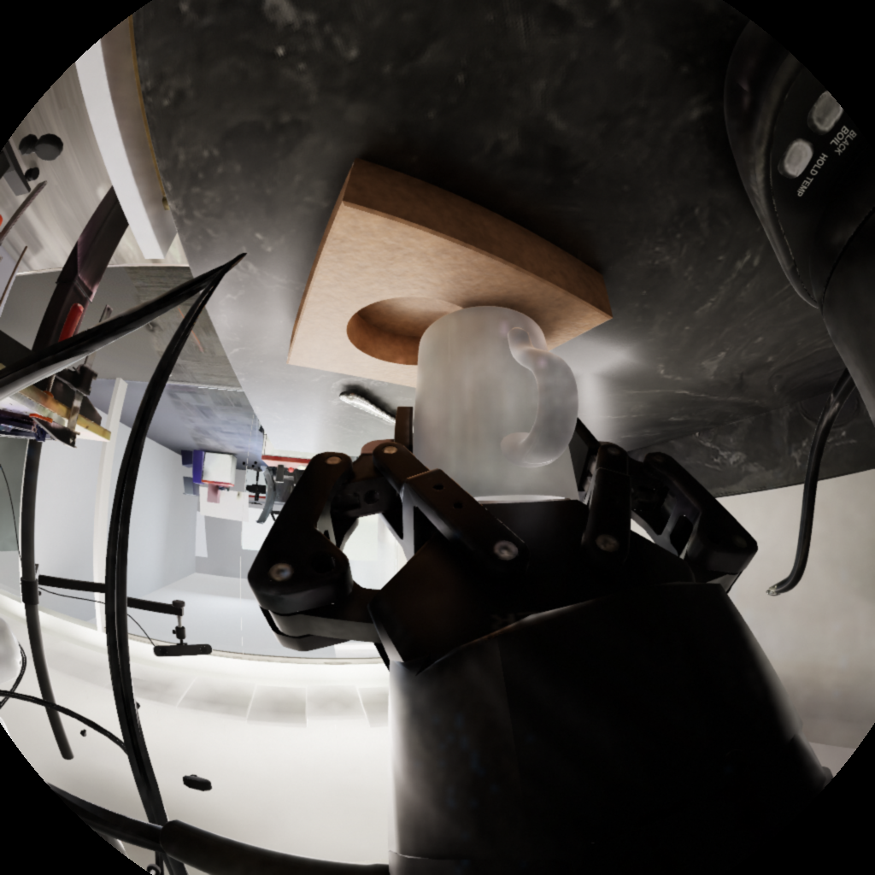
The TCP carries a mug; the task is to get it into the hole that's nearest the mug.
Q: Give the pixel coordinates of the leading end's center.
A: (482, 345)
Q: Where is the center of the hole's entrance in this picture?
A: (415, 336)
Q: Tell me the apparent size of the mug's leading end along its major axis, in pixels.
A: 124
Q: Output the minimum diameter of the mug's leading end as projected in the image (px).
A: 73
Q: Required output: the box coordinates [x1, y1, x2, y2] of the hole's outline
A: [346, 296, 484, 365]
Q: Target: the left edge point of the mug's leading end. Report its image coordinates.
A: (419, 346)
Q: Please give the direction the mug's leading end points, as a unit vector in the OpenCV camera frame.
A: [-0.01, -0.93, 0.37]
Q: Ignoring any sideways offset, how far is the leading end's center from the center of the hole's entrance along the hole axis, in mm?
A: 4.5 mm
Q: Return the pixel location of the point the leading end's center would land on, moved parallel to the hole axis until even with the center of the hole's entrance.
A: (481, 338)
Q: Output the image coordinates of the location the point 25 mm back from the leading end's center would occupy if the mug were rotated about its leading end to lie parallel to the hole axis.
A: (483, 391)
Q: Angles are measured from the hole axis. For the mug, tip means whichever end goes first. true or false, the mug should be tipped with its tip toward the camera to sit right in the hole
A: true
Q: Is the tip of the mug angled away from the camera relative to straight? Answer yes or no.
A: yes
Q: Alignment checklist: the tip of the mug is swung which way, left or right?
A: left
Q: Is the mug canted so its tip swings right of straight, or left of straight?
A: Left
